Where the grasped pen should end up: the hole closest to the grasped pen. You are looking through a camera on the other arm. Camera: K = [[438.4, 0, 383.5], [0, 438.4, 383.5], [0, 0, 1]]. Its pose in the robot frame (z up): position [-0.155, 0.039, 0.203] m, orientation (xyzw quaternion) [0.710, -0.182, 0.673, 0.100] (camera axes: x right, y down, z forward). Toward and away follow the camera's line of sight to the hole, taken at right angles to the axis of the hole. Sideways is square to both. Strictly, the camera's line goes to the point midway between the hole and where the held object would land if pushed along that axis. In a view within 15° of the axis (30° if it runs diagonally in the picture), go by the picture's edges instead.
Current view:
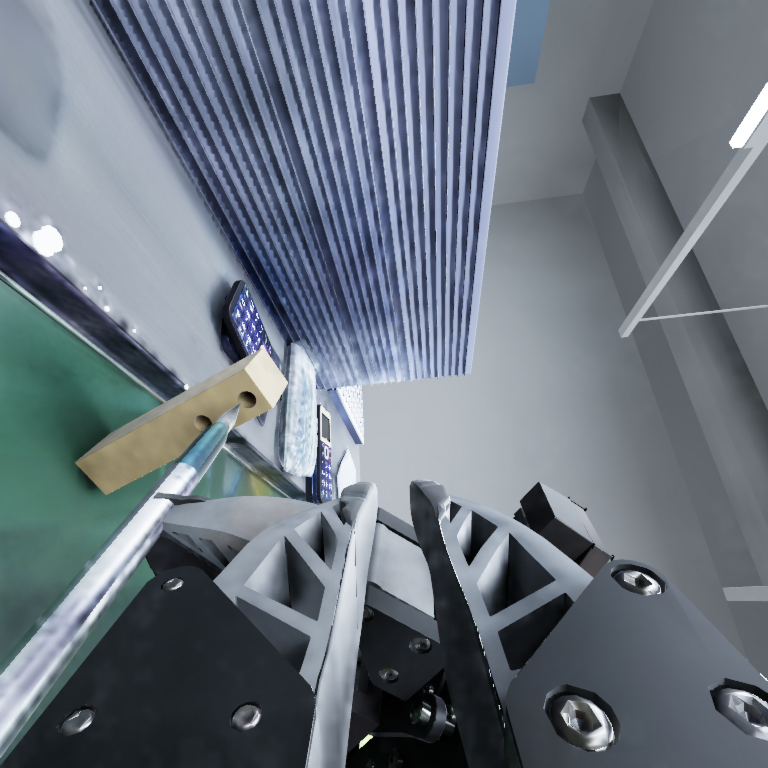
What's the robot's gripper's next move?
Shift the grasped pen 1 mm right and 3 mm towards the camera. Then slide it straight in.
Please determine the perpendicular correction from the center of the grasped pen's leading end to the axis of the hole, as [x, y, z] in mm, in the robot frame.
[0.0, 1.2, 3.1]
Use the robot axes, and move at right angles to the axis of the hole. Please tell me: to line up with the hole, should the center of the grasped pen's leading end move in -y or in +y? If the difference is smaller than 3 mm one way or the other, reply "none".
none
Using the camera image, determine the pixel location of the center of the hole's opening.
[247, 399]
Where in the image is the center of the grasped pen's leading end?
[239, 404]
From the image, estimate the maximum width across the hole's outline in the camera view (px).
19
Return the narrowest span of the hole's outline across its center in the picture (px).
16
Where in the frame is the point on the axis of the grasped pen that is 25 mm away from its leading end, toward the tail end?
[217, 432]
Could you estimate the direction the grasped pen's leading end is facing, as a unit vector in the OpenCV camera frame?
[0.05, -0.40, 0.92]
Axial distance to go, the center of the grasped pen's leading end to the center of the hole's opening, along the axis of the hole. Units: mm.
2 mm
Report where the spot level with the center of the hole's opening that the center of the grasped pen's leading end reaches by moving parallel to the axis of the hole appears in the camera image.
[241, 402]
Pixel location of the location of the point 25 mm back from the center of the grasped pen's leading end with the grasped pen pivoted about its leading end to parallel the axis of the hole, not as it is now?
[218, 432]
